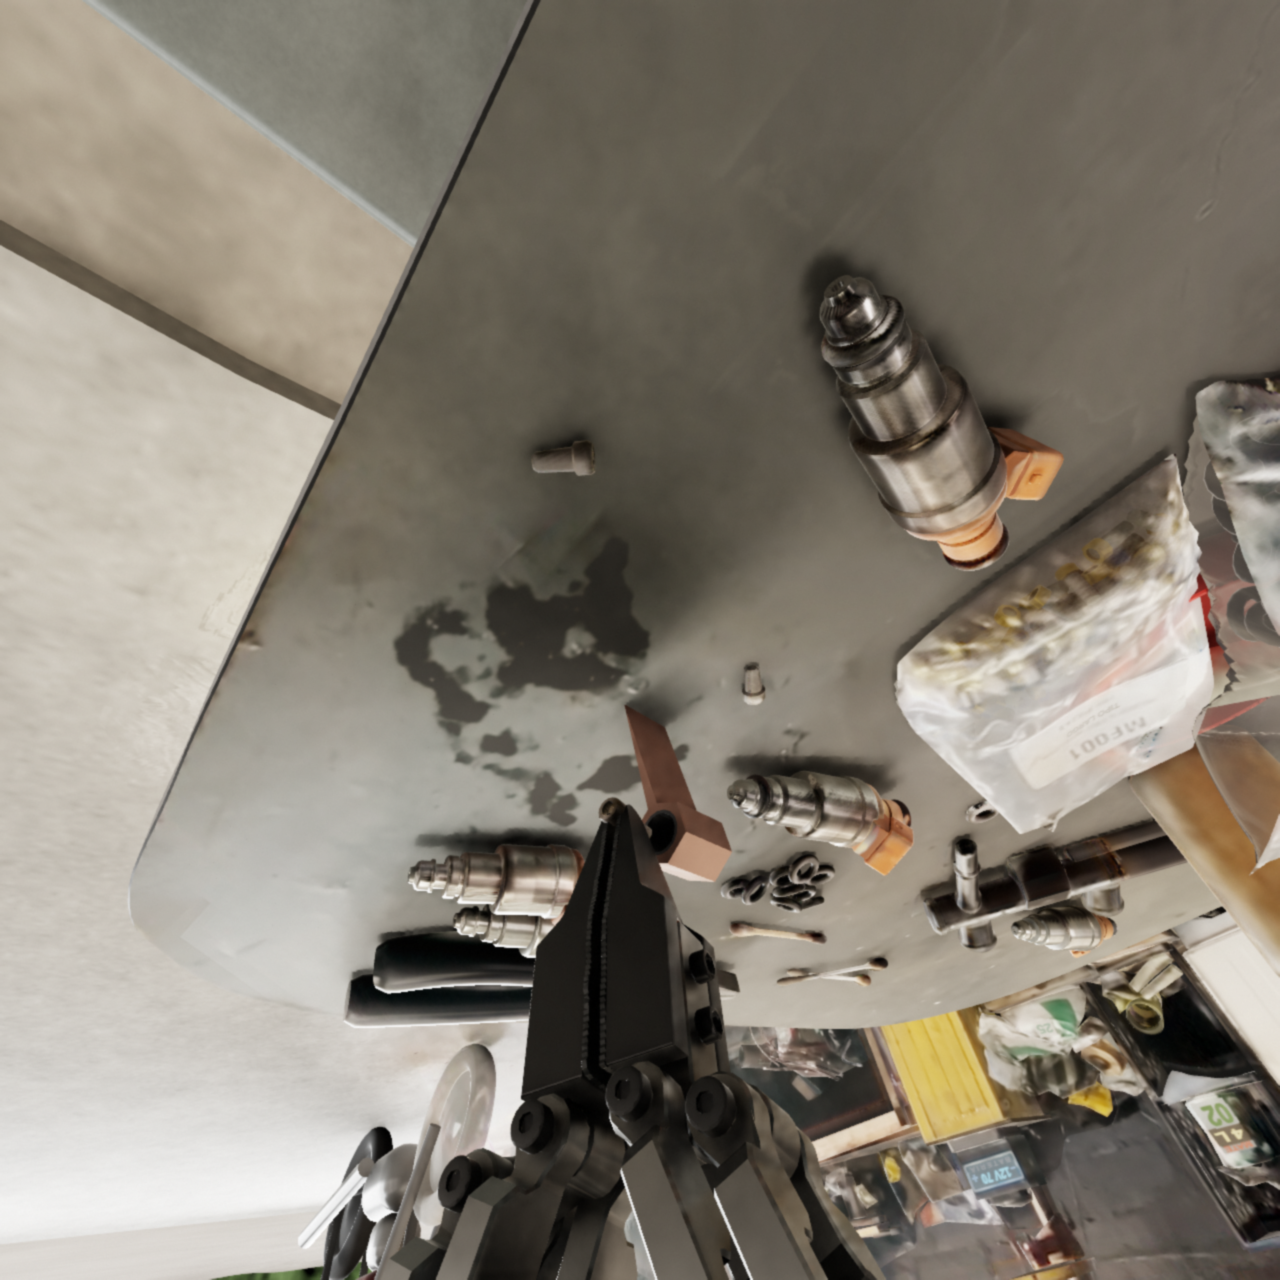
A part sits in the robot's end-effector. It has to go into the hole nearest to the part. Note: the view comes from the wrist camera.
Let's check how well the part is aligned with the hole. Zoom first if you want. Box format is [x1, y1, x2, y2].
[590, 780, 720, 910]
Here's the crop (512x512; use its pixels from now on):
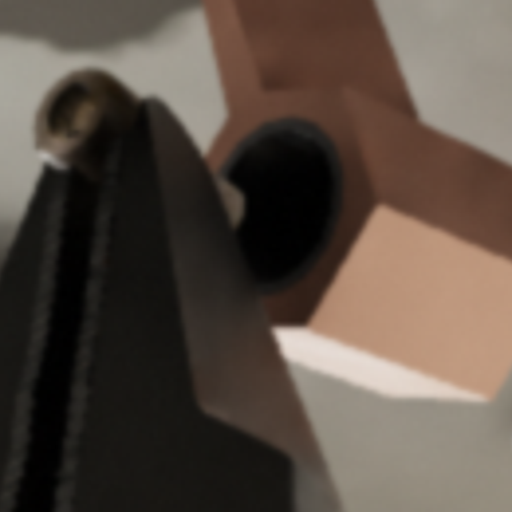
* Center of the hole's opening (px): [272, 205]
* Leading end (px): [226, 218]
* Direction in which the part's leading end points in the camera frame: [0.62, 0.58, 0.53]
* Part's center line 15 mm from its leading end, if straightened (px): [57, 149]
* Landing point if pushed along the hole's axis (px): [252, 228]
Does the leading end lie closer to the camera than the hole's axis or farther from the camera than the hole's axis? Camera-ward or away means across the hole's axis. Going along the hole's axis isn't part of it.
Farther
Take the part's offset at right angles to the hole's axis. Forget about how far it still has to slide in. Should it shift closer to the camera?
Yes
